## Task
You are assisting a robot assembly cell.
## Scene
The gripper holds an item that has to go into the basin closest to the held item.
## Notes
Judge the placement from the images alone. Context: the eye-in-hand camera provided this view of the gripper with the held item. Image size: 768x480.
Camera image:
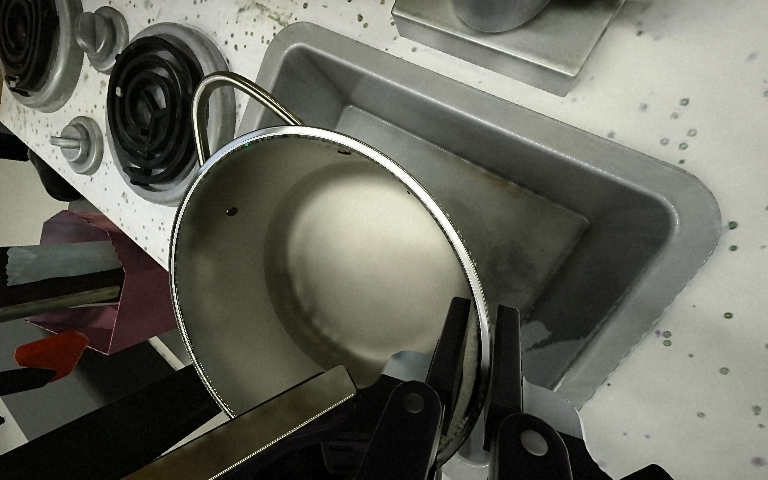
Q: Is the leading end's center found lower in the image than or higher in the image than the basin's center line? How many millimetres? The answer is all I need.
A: lower, 15 mm

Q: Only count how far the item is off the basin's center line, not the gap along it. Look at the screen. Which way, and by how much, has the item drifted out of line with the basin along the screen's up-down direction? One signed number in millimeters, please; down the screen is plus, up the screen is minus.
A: +15 mm

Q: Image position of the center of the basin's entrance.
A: (377, 240)

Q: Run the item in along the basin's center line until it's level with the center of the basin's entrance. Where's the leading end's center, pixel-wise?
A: (375, 268)

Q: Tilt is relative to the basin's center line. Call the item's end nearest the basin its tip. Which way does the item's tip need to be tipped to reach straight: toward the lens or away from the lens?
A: Away from the lens, by 4°.

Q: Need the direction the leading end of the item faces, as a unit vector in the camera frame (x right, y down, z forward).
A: [0.38, -0.18, 0.91]

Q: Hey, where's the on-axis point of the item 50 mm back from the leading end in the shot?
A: (311, 309)

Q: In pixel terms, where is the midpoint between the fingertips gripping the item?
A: (480, 324)

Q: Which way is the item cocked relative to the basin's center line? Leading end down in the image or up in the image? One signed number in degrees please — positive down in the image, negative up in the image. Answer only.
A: -6

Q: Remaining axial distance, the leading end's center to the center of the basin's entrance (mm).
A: 12 mm

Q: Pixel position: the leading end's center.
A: (367, 272)

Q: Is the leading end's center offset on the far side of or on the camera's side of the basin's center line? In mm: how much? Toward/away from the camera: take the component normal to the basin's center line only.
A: far side, 6 mm

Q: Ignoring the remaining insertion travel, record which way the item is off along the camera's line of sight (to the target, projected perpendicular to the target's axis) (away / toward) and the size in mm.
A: Away, 6 mm
